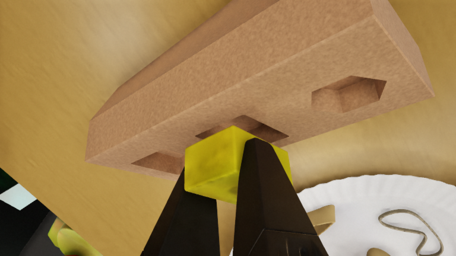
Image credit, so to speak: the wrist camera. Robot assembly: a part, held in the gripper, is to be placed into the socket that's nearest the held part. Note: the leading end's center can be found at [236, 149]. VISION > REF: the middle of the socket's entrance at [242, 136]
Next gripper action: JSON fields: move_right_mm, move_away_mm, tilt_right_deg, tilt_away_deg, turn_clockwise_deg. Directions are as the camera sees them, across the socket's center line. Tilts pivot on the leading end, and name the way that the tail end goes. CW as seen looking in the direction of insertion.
{"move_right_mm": 2.8, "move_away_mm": 15.4, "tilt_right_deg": 3, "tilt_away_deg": 4, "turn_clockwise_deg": 3}
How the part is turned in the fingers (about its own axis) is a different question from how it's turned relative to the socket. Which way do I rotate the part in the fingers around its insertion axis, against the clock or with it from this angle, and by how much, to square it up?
With the clock, 3°
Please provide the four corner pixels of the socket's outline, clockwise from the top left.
[193, 136], [243, 114], [290, 136], [242, 153]
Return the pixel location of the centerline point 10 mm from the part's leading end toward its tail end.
[237, 172]
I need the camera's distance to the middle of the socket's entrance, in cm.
15.5 cm
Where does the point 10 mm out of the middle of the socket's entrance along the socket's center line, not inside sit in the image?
[244, 157]
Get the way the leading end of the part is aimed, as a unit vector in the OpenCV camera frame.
[0.01, -0.88, 0.48]
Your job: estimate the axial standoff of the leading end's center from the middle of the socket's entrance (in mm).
11.8
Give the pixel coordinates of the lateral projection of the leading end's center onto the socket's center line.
[244, 161]
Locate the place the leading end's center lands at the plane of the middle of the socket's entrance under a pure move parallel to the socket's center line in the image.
[235, 122]
